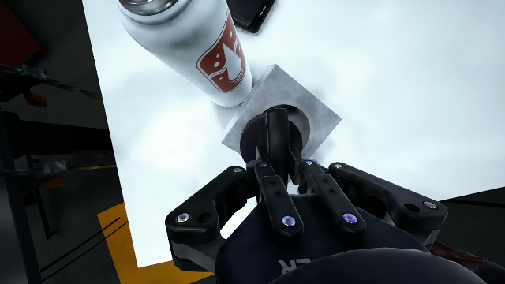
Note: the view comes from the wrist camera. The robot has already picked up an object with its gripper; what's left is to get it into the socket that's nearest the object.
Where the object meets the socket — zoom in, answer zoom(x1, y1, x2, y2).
zoom(190, 60, 360, 230)
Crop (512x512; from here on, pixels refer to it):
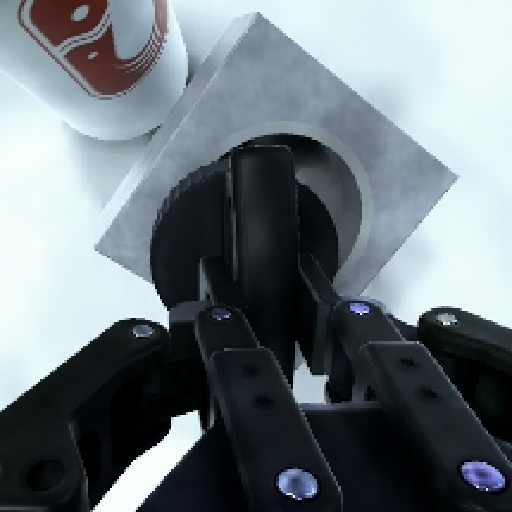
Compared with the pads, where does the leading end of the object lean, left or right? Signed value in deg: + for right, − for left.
1
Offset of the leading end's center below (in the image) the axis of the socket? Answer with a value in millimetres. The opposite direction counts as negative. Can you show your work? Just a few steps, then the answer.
Leading end at [237, 240], socket at [276, 223]
Gap along the axis ≈ 3.9 mm
Pushed straight in, it lands at [235, 237]
Its miss has a component of 13.1 px down in the image
Scale that way ≈ 2.34 px/mm
Offset = 13.1 / 2.34 = 5.6 mm
Final answer: 5.6
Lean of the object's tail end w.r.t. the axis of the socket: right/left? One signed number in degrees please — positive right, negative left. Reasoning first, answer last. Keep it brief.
Leading end at [237, 240]
50 mm back along its center line: [258, 294]
If it were straight, that would be at [269, 293]
The difference has a component of 10.9 px left
At about 3.14 px/mm, that's 10.9 / 3.14 = 3.5 mm
Its tail end leans asin(3.5 / 50) = 4° that way, so its leading end points right
Final answer: -4
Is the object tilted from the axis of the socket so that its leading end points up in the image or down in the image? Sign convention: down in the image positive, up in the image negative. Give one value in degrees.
0
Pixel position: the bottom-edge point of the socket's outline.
[271, 303]
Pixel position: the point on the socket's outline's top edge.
[281, 133]
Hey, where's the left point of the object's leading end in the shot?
[151, 242]
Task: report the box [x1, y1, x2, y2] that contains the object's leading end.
[152, 156, 321, 316]
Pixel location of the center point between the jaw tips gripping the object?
[255, 282]
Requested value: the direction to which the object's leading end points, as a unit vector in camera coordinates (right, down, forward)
[-0.05, -0.35, 0.94]
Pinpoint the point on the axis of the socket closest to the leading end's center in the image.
[278, 226]
